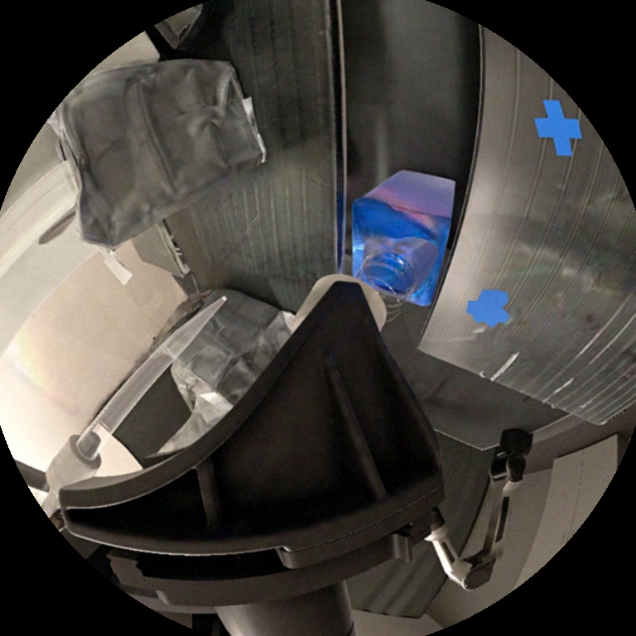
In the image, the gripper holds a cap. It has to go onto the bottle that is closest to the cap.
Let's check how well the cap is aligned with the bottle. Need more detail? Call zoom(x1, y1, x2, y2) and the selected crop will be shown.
zoom(270, 230, 420, 380)
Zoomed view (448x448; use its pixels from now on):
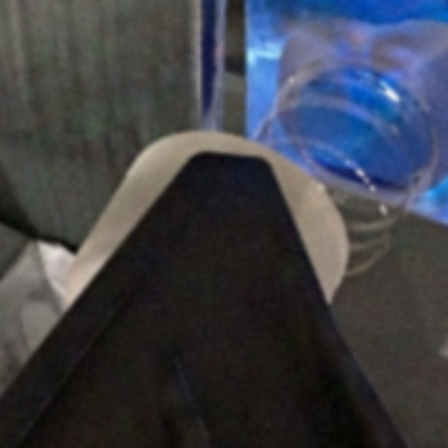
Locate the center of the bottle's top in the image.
(307, 214)
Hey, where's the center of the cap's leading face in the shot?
(234, 225)
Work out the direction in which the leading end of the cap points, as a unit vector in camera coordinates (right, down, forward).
[0.44, -0.71, 0.55]
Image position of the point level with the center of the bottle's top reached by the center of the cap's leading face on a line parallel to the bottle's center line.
(269, 173)
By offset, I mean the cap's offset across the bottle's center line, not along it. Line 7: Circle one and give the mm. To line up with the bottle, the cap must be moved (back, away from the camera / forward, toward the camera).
Back, away from the camera, 3.9 mm
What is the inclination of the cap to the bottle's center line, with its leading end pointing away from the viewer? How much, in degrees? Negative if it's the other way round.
0
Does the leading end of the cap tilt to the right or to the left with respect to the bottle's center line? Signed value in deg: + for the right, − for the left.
-5
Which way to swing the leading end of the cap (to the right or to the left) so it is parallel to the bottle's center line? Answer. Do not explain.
right
